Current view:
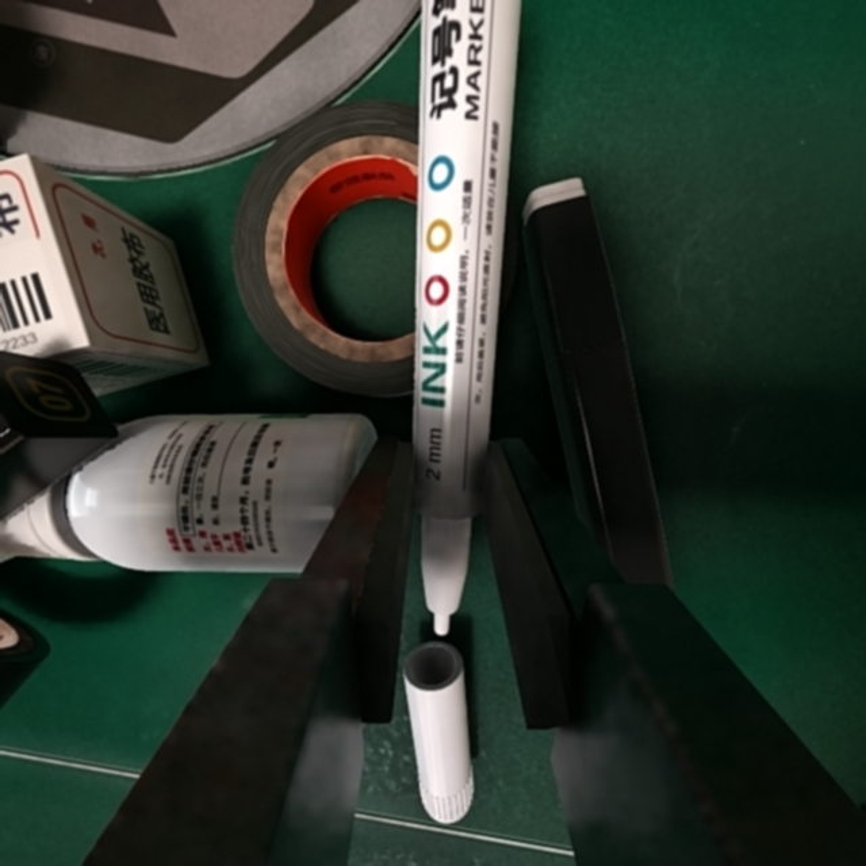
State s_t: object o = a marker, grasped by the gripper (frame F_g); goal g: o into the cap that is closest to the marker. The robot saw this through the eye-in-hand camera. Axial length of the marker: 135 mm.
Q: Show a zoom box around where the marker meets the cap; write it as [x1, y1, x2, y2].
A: [280, 460, 590, 770]
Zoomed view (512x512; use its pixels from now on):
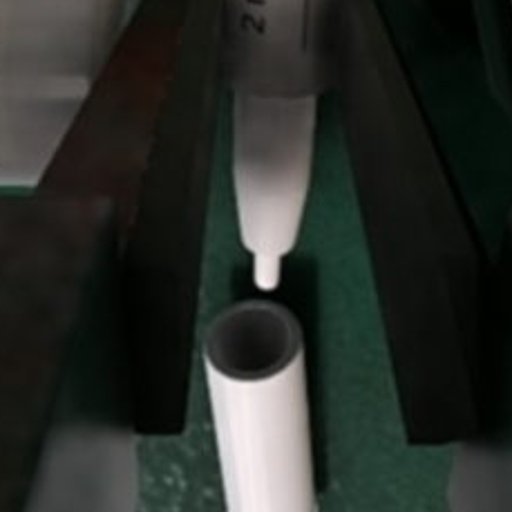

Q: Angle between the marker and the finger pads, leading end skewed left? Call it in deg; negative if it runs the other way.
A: +1

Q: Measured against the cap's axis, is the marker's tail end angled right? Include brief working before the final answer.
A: Leading end at (266, 286)
30 mm back along its center line: (275, 89)
If it were straight, that would be at (245, 86)
The difference has a component of 29.6 px right
At about 7.9 px/mm, that's 29.6 / 7.9 = 3.7 mm
Its tail end leans asin(3.7 / 30) = 7° that way, so its leading end points left
Answer: yes

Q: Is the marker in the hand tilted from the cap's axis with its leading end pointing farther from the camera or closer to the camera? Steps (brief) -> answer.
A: If it were straight, the marker would be seen about 48° from end-on
It's seen about 47° from end-on
Its tail end leans 48 - 47 = 1° closer to the camera, so its leading end points farther from the camera
Answer: farther

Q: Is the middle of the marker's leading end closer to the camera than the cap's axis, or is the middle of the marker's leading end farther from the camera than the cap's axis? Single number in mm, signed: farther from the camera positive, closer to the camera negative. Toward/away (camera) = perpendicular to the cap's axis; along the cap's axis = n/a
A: -4.1

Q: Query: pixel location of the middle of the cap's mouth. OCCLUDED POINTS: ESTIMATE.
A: (252, 337)

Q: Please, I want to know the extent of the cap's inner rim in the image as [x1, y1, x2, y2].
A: [215, 307, 290, 370]

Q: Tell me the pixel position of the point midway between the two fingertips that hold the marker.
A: (278, 22)

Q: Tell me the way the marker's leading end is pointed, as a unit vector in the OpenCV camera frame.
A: [-0.03, 0.97, 0.25]

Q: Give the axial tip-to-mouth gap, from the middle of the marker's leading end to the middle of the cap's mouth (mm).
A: 12.0 mm

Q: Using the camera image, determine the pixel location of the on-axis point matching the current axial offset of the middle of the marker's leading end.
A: (244, 268)

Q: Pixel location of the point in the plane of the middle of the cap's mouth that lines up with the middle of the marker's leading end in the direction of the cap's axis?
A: (273, 358)
